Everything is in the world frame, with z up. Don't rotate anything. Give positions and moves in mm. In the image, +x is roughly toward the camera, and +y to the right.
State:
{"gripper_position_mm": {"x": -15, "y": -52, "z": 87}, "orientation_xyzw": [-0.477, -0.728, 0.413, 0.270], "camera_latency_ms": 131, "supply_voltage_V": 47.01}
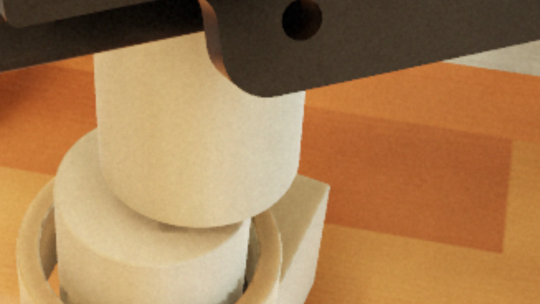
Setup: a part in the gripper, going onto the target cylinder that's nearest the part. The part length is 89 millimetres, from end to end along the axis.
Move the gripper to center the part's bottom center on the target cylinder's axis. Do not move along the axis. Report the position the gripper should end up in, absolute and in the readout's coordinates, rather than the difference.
{"x": -10, "y": -58, "z": 87}
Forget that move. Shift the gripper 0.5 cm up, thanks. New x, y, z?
{"x": -15, "y": -52, "z": 92}
